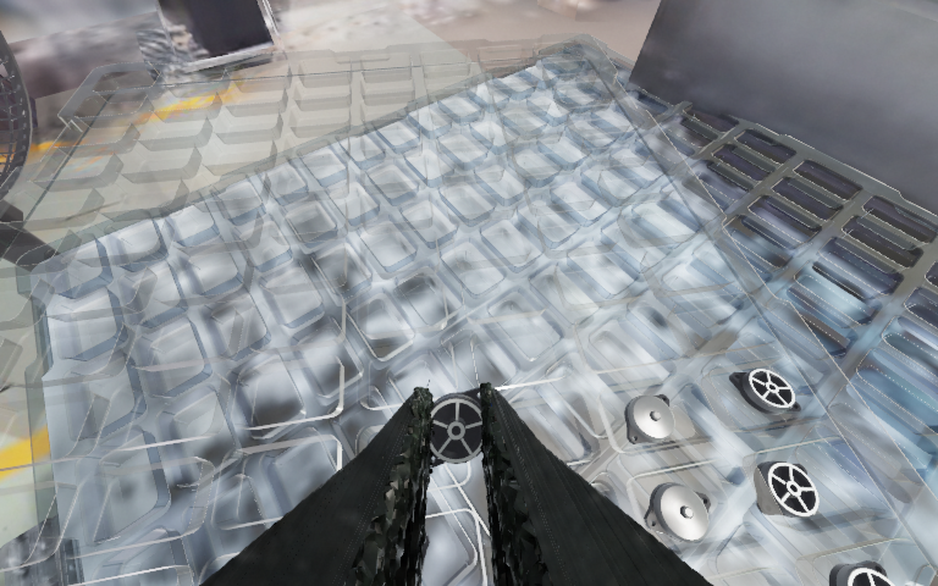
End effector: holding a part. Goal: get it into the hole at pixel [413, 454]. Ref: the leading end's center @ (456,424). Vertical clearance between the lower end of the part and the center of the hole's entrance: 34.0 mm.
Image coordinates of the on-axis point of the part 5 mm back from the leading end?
(456,429)

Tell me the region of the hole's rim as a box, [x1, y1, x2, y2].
[357, 409, 473, 506]

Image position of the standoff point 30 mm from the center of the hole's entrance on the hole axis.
(400,446)

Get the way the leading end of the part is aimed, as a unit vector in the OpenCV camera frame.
[-0.02, 0.14, 0.99]

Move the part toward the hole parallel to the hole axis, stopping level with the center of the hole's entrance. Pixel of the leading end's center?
(458,439)

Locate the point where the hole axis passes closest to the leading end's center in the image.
(398,444)

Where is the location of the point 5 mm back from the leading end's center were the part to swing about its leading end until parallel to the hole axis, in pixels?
(456,421)

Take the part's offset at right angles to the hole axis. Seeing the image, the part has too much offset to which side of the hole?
The right

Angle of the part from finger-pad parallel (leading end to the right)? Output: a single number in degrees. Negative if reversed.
0

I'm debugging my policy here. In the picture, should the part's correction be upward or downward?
Downward

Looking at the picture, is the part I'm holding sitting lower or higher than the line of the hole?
higher

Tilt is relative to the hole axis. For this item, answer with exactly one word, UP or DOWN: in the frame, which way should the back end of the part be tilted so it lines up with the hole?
UP

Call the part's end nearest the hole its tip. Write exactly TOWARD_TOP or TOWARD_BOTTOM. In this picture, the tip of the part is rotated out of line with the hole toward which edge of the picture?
TOWARD_TOP
